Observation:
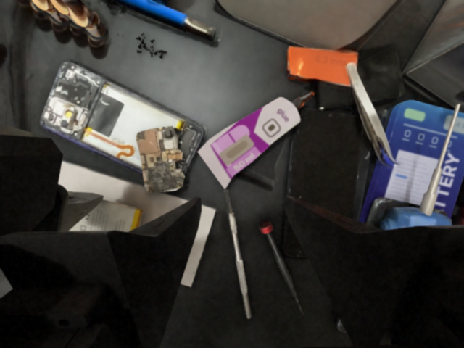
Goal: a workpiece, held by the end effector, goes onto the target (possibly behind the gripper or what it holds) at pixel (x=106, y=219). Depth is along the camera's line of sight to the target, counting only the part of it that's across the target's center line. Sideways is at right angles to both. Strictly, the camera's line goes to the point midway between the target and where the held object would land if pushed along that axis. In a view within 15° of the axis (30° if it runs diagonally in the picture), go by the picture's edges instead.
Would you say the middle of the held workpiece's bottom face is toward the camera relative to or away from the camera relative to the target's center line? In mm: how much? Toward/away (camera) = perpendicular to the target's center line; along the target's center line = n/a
Away, 0.8 mm
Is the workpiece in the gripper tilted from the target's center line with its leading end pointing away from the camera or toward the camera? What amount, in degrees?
0 degrees
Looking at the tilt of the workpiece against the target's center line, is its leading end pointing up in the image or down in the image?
Up
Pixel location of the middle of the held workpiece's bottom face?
[89, 227]
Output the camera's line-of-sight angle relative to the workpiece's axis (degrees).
46 degrees
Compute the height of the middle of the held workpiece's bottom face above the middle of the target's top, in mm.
20.2 mm
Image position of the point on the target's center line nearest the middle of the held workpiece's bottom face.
[89, 226]
